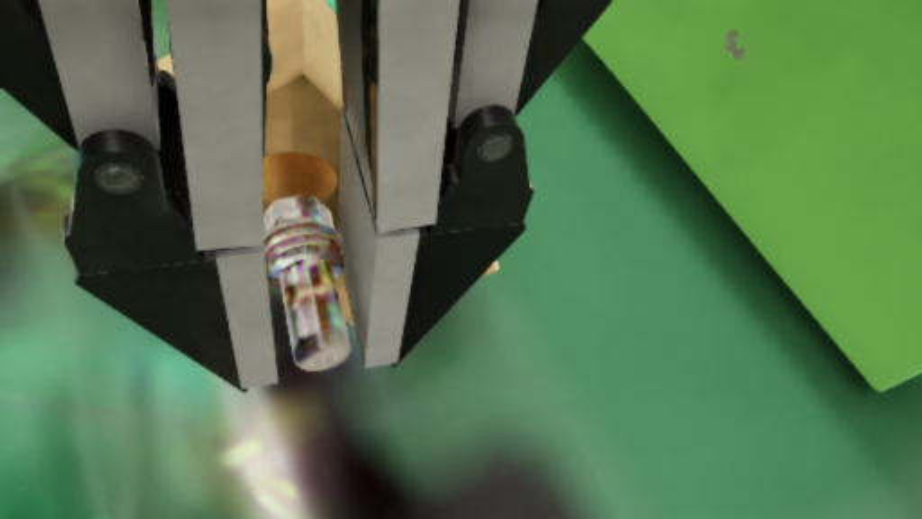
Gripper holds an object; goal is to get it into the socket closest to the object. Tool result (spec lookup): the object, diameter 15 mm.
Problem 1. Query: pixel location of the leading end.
x=294, y=213

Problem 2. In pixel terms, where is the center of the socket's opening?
x=293, y=181

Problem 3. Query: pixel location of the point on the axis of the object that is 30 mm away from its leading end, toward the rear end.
x=323, y=355

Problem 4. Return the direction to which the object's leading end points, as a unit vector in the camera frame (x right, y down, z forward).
[-0.28, -0.84, 0.47]

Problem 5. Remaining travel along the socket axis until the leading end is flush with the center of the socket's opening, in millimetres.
3.5 mm

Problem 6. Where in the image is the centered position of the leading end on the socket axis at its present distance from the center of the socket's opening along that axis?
x=293, y=195

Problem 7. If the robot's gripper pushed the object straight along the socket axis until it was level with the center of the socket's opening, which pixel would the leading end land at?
x=294, y=198

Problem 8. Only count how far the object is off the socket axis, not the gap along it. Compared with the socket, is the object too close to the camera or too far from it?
Too far

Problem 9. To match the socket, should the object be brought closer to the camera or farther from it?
Closer

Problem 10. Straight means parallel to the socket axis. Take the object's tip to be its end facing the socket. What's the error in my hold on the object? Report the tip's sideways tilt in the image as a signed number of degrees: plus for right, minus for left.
-9.0°

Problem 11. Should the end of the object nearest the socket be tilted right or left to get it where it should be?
right

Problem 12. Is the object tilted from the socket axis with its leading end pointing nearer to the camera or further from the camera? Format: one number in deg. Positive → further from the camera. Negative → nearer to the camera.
-2.3

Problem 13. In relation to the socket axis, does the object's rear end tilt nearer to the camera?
No

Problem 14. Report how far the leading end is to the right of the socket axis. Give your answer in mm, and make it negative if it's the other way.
+0.2
